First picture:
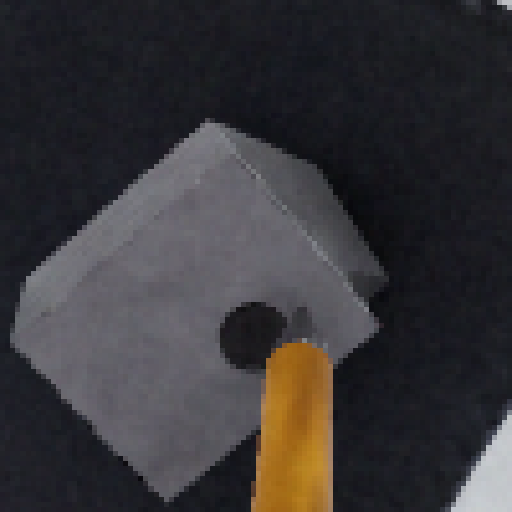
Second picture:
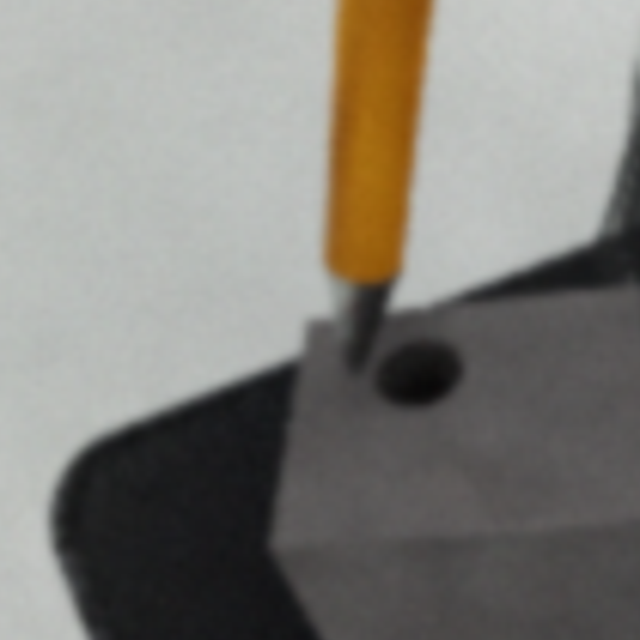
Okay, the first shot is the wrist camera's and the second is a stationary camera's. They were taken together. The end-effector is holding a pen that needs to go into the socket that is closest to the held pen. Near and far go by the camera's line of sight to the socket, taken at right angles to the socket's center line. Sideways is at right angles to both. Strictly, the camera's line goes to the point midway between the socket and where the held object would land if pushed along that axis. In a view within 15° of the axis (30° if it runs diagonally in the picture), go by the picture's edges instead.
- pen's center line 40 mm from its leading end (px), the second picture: (374, 103)
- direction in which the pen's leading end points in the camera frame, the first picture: [0.09, -0.61, 0.78]
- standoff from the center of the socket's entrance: 0 mm
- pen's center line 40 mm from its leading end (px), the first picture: (295, 451)
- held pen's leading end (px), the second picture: (355, 368)
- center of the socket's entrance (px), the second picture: (418, 373)
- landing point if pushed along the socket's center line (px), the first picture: (301, 311)
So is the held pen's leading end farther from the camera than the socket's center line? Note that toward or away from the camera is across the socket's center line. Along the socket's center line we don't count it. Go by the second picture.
yes
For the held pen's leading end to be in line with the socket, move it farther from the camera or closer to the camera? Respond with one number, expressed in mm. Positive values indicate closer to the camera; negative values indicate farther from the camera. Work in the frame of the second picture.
4
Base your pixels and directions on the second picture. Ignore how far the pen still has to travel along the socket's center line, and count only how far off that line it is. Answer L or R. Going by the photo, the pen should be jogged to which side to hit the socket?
R
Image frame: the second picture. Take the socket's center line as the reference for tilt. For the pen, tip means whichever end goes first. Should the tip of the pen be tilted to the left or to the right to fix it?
The tip should be tilted to the right.
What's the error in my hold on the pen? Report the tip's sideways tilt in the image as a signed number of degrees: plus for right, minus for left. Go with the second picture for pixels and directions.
-17°
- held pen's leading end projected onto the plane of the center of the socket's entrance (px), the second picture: (355, 369)
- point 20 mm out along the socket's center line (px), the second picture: (384, 259)
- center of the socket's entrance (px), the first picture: (254, 337)
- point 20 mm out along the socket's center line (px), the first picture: (269, 373)
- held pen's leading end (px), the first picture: (302, 312)
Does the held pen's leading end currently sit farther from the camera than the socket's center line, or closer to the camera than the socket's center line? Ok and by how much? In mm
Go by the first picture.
0 mm
